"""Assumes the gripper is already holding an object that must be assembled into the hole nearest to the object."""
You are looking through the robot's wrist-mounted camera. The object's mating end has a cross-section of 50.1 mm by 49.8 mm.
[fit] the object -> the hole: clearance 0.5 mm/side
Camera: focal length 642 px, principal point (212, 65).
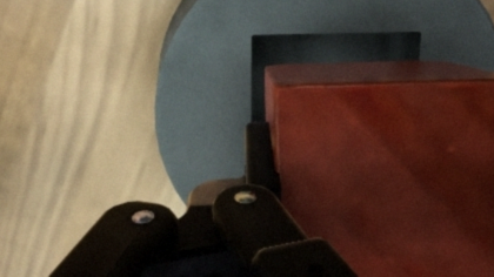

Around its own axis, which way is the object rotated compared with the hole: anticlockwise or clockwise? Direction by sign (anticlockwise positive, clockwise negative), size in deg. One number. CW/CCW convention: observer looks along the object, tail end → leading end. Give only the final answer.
1

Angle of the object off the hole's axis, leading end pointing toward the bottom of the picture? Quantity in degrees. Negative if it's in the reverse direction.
11

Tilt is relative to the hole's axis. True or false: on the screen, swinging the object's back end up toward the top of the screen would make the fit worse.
True

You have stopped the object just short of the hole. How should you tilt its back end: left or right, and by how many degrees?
Right, 6°

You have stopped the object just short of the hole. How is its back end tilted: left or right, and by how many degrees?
Left, 6°

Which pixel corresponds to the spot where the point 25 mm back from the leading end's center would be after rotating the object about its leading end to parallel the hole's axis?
(380, 189)

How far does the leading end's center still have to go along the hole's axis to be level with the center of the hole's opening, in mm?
16.4 mm

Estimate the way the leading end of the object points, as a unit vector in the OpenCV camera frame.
[0.05, -0.09, 0.99]

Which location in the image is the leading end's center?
(354, 149)

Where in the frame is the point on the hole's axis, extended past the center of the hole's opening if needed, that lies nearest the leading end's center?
(347, 134)

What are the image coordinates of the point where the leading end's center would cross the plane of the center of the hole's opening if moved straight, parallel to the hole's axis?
(339, 127)

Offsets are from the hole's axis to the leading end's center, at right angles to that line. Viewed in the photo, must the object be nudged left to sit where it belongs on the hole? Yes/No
Yes

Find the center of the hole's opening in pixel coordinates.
(333, 114)

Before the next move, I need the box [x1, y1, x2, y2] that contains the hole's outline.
[250, 30, 421, 192]

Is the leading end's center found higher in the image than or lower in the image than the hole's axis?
lower

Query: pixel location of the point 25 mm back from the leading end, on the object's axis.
(371, 171)
